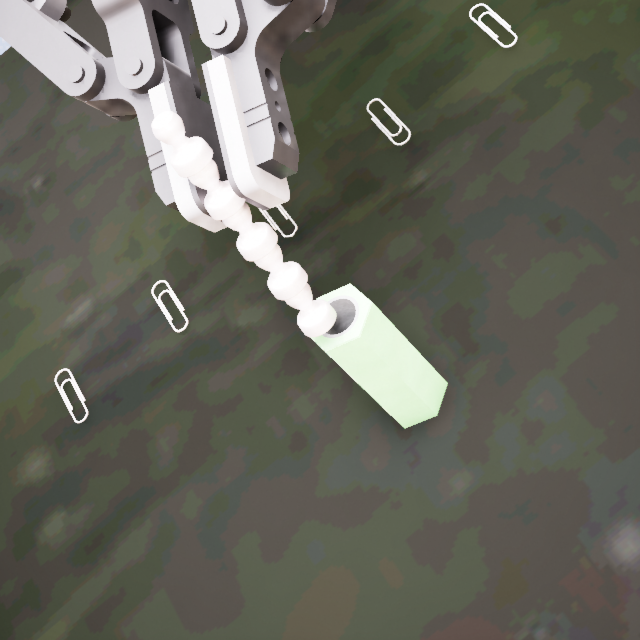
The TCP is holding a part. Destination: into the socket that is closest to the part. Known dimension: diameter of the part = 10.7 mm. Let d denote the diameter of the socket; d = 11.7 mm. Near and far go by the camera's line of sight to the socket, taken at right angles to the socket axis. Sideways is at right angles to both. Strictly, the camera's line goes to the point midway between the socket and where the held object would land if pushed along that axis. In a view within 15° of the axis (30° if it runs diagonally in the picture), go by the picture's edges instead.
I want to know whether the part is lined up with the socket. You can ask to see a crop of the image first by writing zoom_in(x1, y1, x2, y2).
zoom_in(210, 220, 420, 430)
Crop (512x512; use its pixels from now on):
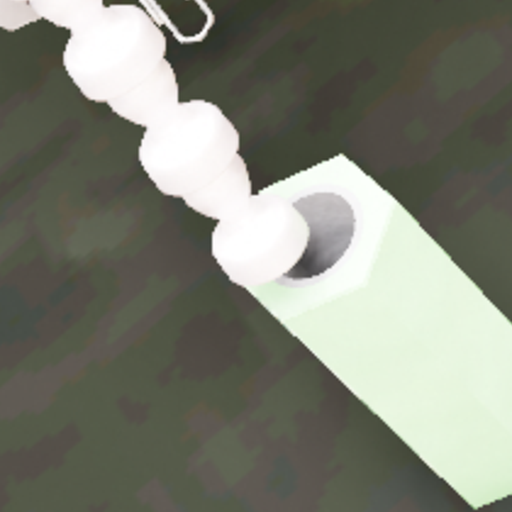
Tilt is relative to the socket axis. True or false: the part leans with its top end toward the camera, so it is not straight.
False
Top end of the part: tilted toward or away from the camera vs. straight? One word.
away
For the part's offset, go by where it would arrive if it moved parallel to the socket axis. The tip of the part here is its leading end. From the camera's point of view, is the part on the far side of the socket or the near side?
The near side
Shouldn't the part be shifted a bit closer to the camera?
No
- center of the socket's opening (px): (311, 235)
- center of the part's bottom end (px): (269, 252)
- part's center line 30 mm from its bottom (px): (132, 76)
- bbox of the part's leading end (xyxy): [229, 216, 310, 288]
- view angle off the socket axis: 42.6°
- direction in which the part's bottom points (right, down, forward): [0.50, 0.64, 0.58]
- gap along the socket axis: 6.8 mm
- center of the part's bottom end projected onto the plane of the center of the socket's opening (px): (297, 280)
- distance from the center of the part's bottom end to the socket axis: 5.9 mm
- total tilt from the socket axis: 12.7°
